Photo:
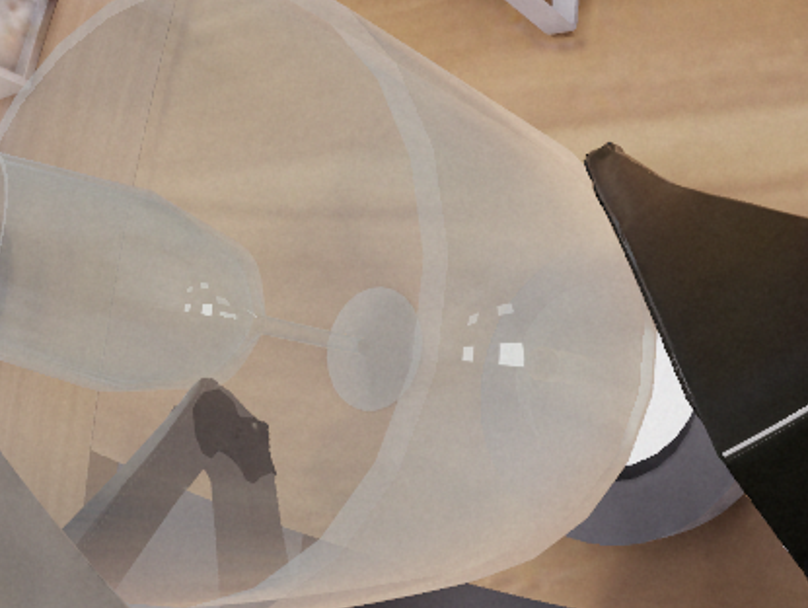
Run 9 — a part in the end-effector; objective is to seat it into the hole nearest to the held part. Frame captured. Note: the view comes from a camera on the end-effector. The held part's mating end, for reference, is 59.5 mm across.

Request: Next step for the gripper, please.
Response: Swing the part's tail end 13.6 degrees to the far side, pivoting on its leading end. Shift the part 5 mm toward the bottom of the picture and 10 mm to the far side. Then slide it straight in.
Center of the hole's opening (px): [611, 388]
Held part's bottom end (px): [606, 373]
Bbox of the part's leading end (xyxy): [515, 279, 701, 468]
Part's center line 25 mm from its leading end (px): [587, 370]
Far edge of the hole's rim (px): [531, 374]
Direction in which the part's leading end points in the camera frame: [0.40, 0.32, 0.86]
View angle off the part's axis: 12.4 degrees
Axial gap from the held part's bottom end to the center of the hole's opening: 28 mm
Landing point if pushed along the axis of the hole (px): [640, 379]
